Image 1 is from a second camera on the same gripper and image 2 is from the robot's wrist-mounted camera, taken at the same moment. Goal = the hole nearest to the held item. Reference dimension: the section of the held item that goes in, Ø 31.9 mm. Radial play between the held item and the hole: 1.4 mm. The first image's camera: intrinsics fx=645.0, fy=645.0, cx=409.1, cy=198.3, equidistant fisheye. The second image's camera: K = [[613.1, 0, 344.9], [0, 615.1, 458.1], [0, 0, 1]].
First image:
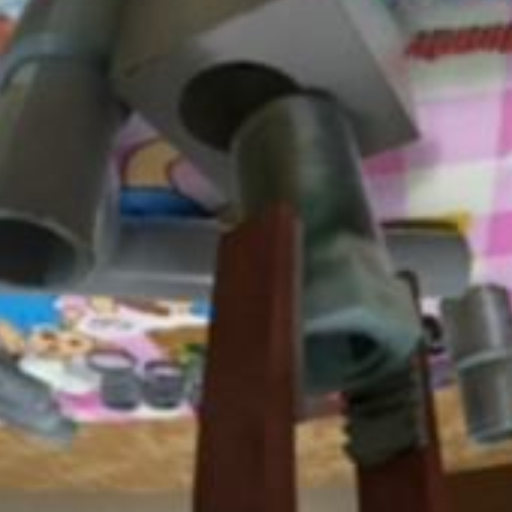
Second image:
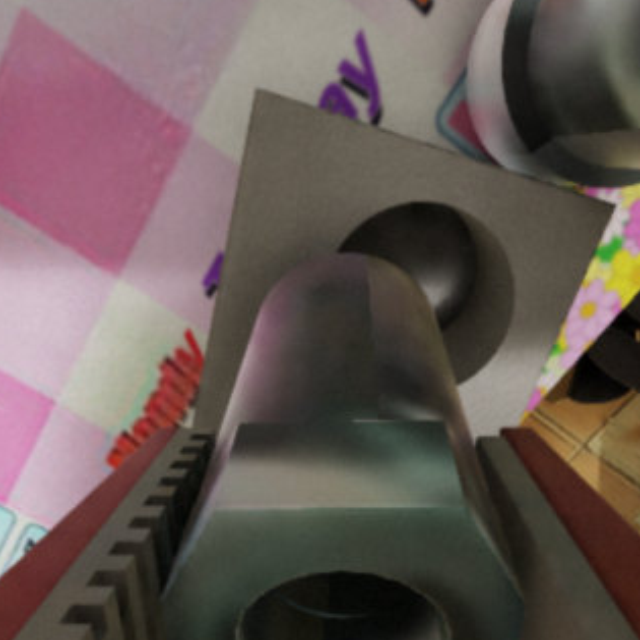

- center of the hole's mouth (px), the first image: (242, 110)
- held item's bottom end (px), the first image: (291, 143)
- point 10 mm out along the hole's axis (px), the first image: (241, 139)
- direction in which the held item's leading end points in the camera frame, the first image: [-0.25, -0.73, 0.64]
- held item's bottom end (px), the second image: (346, 345)
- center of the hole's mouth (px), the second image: (417, 305)
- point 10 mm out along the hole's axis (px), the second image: (423, 318)
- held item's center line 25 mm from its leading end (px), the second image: (345, 420)
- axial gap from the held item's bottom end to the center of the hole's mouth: 7.3 mm
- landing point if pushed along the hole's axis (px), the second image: (347, 335)
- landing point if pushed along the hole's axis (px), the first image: (291, 123)
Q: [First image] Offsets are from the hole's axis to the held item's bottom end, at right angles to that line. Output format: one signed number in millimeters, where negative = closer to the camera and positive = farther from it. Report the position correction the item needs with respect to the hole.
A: -4.9
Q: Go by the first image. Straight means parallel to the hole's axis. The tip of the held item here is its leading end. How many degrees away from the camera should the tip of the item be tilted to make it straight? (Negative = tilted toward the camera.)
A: -6°
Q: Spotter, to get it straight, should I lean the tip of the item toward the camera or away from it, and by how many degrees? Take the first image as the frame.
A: Toward the camera, 6°
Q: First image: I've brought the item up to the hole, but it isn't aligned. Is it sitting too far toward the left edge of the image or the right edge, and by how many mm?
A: The right edge, 13.0 mm
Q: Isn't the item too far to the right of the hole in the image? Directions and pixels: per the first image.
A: Yes
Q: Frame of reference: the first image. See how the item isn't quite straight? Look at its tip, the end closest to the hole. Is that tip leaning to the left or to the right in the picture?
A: Left
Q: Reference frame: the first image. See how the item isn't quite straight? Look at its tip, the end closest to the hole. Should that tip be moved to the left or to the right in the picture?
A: Right
